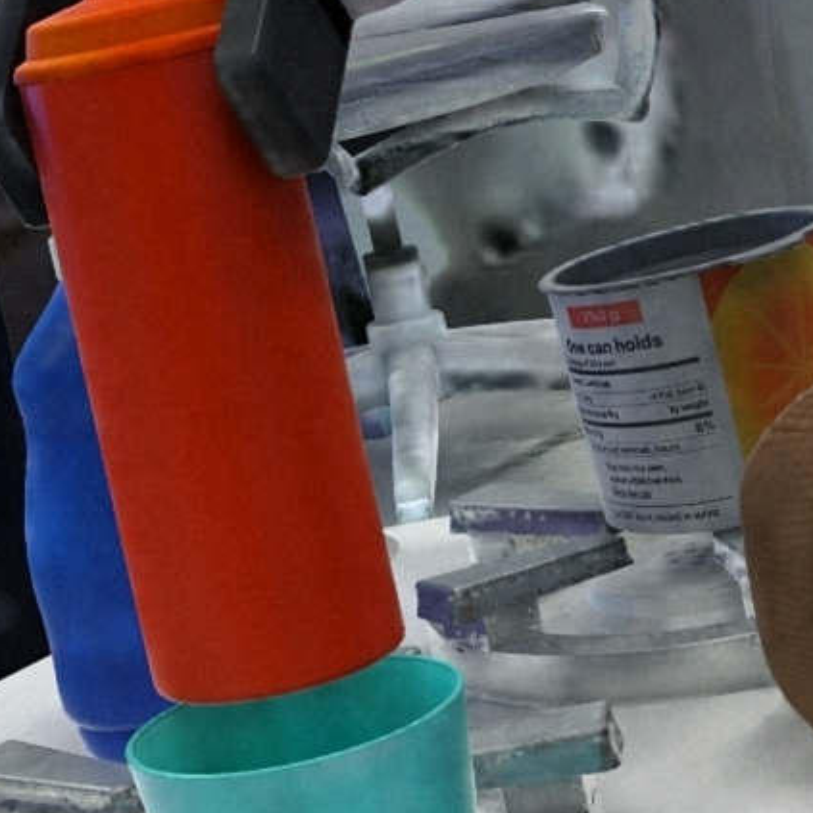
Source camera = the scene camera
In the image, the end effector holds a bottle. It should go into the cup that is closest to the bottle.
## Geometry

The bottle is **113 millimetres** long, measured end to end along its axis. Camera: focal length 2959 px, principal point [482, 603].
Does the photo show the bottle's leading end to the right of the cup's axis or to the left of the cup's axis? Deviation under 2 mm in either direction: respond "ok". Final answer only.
ok
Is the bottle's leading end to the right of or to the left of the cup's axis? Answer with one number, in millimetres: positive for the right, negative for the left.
-0.2
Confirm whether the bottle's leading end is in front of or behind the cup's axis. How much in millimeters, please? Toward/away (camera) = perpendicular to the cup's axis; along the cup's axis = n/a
0.1 mm in front
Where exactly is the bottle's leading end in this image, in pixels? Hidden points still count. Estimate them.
[282, 664]
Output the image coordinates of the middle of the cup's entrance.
[294, 712]
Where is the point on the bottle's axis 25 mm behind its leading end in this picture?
[242, 492]
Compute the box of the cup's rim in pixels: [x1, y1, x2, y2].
[134, 656, 455, 773]
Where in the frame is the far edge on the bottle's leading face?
[275, 635]
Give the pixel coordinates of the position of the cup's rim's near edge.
[305, 760]
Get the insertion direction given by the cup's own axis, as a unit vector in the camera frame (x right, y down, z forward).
[0.20, 0.94, 0.26]
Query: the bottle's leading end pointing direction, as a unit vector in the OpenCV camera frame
[0.20, 0.95, 0.24]
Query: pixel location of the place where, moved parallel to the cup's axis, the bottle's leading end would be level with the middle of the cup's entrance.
[293, 713]
